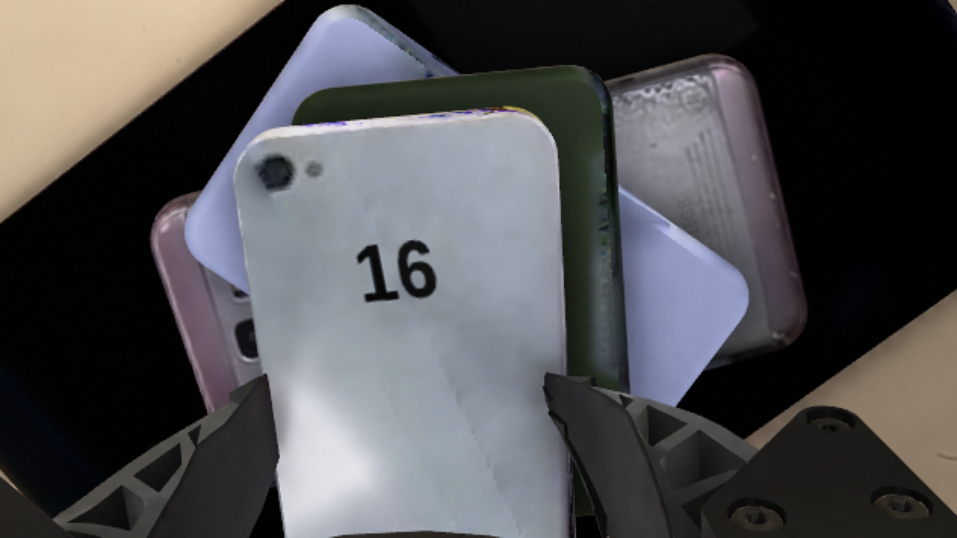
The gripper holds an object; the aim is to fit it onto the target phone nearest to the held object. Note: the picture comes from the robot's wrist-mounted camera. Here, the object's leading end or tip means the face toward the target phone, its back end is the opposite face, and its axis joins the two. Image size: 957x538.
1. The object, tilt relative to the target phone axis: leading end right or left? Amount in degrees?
Right, 1°
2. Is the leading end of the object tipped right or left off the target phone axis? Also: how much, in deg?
Right, 1°
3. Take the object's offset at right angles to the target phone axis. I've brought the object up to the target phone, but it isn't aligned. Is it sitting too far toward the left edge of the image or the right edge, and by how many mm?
The left edge, 12 mm
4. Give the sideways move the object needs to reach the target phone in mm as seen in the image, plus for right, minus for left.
+12 mm
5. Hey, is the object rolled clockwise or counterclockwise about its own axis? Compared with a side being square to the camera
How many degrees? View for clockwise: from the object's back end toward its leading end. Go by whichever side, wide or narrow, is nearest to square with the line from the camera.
Counterclockwise, 4°
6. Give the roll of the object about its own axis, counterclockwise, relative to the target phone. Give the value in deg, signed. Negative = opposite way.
0
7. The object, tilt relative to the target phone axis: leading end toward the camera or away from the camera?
Toward
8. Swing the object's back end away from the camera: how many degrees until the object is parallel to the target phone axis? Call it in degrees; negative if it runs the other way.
-7
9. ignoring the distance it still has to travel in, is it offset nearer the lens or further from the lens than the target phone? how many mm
further from the lens, 13 mm
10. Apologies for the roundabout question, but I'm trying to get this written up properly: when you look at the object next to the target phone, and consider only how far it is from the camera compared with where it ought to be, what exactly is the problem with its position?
It's too far from the camera
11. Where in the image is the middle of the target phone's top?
(469, 311)
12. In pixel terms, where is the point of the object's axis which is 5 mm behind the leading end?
(418, 401)
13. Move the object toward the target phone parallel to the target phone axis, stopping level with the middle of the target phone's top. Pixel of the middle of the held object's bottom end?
(417, 378)
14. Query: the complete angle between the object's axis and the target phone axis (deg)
7°
